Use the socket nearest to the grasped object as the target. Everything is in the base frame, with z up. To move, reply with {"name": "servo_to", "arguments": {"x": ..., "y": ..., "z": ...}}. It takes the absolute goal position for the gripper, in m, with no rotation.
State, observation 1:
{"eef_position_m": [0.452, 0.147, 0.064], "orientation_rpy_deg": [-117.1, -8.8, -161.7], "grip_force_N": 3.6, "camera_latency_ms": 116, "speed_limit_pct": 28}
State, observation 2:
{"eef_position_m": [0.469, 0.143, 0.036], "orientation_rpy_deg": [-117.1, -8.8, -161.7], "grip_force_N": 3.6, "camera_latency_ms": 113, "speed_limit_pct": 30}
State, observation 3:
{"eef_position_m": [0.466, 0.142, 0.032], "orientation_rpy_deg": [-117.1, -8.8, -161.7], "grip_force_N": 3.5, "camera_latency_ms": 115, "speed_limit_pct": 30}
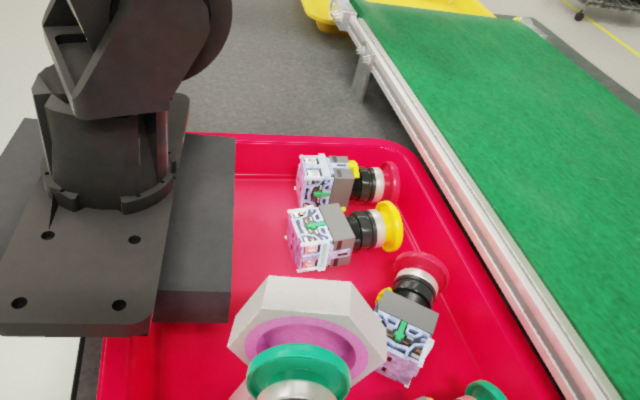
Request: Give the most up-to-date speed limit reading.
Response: 30%
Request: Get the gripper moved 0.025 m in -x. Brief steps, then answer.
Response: Now at [0.466, 0.142, 0.032]
Move by [-0.025, 0.000, 0.000]
x: 0.466 - 0.025 = 0.441
y: 0.142 + 0.000 = 0.142
z: 0.032 + 0.000 = 0.032
Answer: {"name": "servo_to", "arguments": {"x": 0.441, "y": 0.142, "z": 0.032}}
